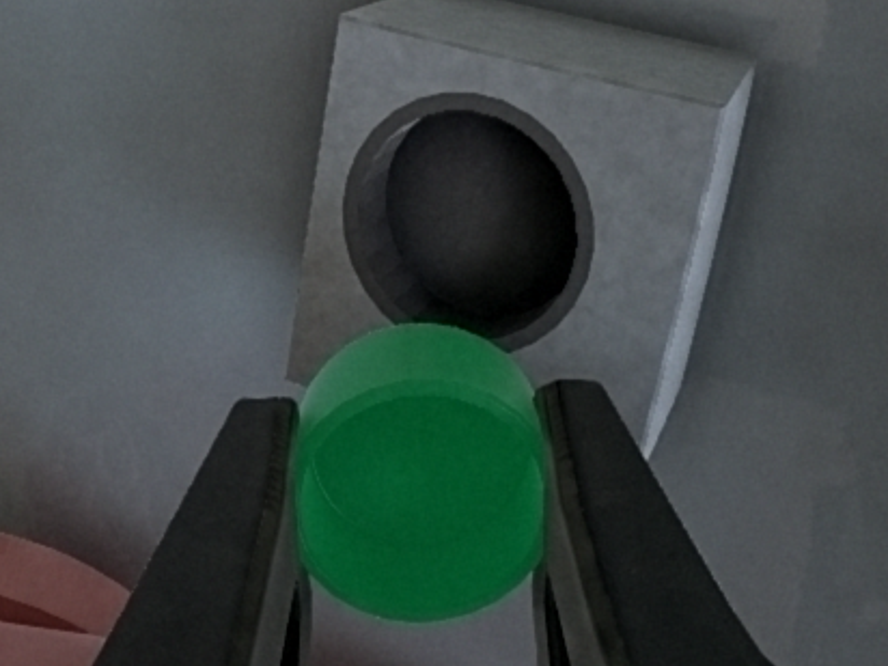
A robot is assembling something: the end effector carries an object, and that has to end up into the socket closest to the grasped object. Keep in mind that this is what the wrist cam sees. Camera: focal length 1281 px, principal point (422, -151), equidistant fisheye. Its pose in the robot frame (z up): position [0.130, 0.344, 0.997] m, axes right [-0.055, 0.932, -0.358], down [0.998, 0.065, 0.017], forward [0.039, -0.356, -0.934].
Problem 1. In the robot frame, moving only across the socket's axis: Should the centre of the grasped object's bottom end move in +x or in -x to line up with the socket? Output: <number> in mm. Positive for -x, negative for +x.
11
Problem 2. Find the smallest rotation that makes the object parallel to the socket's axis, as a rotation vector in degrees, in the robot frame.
[22, 2, 0]
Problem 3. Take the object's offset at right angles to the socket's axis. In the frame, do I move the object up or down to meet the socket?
up
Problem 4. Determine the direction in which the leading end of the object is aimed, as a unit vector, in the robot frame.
[0.04, -0.37, -0.93]
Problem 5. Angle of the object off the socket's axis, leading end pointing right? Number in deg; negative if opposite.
-22.0
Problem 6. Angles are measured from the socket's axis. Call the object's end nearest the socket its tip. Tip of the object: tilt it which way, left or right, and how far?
22.0° to the right
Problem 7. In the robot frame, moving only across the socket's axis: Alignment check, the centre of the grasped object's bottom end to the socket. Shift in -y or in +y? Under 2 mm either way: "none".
-y
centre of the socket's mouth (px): (464, 228)
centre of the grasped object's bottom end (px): (419, 440)
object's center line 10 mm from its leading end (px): (421, 496)
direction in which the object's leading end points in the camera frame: [-0.02, 0.00, 1.00]
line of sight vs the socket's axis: 26.0°
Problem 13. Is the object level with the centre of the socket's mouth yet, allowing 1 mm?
no
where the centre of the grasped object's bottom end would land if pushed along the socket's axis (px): (503, 340)
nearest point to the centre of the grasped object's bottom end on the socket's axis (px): (370, 308)
